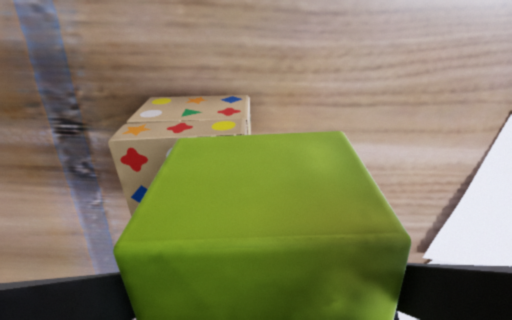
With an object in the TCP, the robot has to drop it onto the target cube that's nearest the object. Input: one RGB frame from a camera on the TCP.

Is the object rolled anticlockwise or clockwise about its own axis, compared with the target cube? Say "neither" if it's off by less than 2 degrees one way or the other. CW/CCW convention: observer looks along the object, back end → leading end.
neither
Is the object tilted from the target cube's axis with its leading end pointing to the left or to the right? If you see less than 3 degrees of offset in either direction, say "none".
none
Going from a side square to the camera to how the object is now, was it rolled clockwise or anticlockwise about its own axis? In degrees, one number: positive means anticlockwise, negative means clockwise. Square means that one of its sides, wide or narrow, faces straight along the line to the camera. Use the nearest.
1.6
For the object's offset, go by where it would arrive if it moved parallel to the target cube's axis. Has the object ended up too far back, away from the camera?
No
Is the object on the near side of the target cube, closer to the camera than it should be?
Yes
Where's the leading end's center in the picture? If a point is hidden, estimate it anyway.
(263, 201)
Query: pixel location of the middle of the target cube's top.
(186, 194)
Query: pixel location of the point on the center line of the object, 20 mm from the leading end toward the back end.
(263, 237)
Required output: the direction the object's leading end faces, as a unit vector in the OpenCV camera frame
[0.01, -0.46, 0.89]
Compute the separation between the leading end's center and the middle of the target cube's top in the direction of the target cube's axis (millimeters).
14 mm
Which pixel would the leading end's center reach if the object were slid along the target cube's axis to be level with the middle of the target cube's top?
(262, 181)
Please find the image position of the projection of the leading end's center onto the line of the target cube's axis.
(178, 216)
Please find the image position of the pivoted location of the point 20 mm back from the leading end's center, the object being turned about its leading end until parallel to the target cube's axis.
(264, 238)
